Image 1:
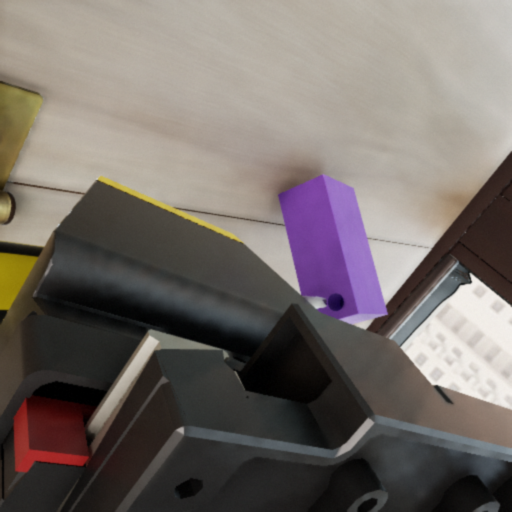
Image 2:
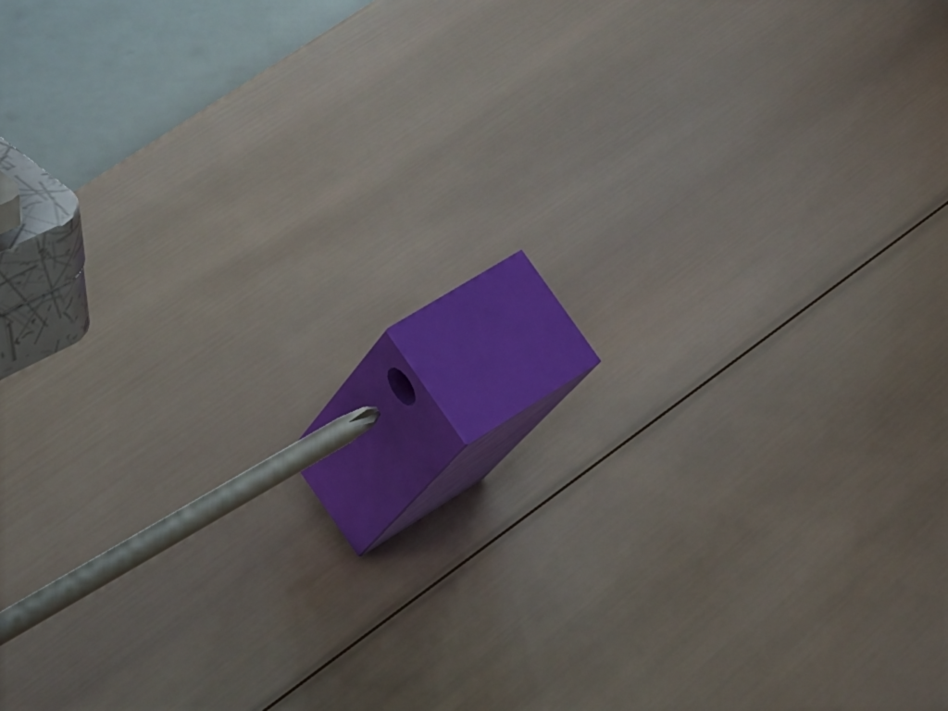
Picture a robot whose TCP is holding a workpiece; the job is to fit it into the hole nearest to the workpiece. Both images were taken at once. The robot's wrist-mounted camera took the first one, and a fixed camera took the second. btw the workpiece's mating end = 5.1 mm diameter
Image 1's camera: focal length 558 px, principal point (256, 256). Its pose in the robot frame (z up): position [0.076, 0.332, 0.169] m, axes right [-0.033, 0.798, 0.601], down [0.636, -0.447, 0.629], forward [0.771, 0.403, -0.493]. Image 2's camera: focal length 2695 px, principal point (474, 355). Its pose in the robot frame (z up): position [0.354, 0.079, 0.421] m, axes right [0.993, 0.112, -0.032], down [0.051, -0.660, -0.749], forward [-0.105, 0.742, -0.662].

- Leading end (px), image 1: (325, 302)
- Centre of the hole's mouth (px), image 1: (335, 302)
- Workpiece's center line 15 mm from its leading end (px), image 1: (309, 302)
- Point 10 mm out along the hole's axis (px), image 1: (325, 301)
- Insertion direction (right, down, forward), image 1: [0.57, 0.10, 0.82]
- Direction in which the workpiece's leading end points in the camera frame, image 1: [0.55, 0.10, 0.83]
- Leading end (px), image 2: (378, 410)
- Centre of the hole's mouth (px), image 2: (401, 386)
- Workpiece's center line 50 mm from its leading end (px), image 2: (162, 534)
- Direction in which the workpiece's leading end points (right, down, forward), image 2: [0.76, -0.44, 0.48]
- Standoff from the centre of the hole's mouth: 7.1 mm
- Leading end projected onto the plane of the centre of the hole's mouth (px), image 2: (406, 393)
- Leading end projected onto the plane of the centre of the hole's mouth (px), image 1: (332, 303)
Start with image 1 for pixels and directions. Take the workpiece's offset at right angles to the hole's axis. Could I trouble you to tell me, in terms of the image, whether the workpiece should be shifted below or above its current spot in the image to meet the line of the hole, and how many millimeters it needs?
Above, 0.7 mm
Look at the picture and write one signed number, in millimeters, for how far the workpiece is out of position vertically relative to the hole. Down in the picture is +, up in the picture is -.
+0.7 mm
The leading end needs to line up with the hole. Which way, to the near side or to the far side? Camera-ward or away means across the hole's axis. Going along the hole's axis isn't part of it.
Near side
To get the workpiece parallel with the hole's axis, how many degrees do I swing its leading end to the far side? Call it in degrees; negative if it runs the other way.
-1
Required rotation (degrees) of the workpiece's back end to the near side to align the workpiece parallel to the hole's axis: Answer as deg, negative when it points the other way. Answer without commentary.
-1
